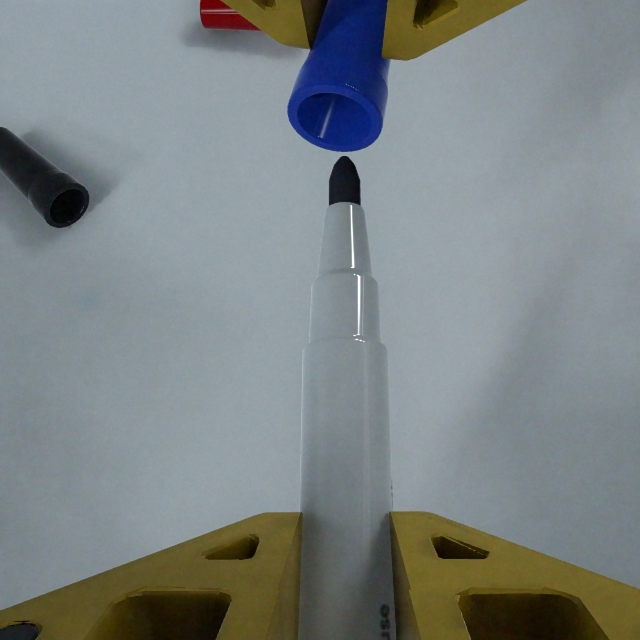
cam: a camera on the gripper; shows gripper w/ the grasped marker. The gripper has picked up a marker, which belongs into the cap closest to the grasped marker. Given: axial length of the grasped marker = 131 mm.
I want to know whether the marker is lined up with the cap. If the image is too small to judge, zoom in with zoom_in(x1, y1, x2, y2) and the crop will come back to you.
zoom_in(200, 0, 560, 360)
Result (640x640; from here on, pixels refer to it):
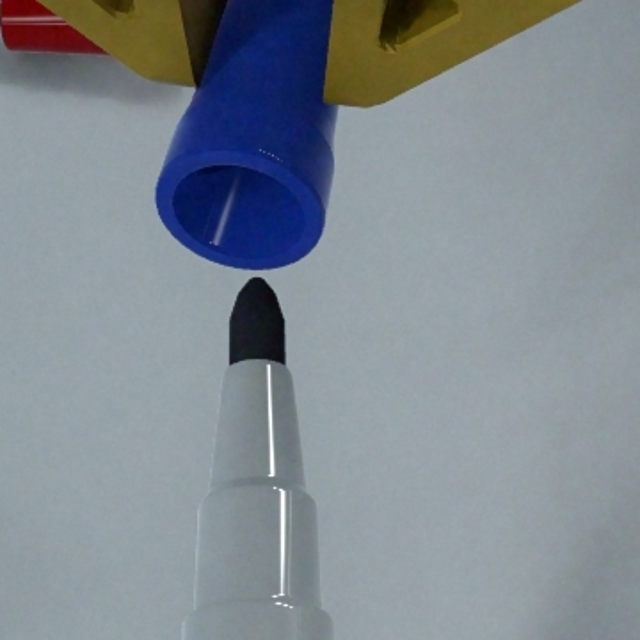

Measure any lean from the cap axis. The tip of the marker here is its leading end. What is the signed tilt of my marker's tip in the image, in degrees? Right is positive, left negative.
-12°

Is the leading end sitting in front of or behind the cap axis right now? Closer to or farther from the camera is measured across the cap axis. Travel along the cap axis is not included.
behind

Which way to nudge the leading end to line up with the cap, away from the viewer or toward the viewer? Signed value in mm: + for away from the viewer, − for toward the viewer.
-3.9

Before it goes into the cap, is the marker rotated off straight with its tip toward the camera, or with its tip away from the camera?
It's rotated with its tip toward the camera.

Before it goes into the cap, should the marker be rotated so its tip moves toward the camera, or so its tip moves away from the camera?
It should be rotated so its tip moves away from the camera.

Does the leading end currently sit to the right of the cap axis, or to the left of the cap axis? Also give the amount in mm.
right, 2.7 mm

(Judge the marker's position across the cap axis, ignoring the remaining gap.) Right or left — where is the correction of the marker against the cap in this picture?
Left
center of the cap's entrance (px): [238, 215]
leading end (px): [256, 279]
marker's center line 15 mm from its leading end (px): [257, 448]
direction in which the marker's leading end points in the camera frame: [0.01, -0.95, 0.32]
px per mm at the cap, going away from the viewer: 8.3
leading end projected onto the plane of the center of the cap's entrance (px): [262, 254]
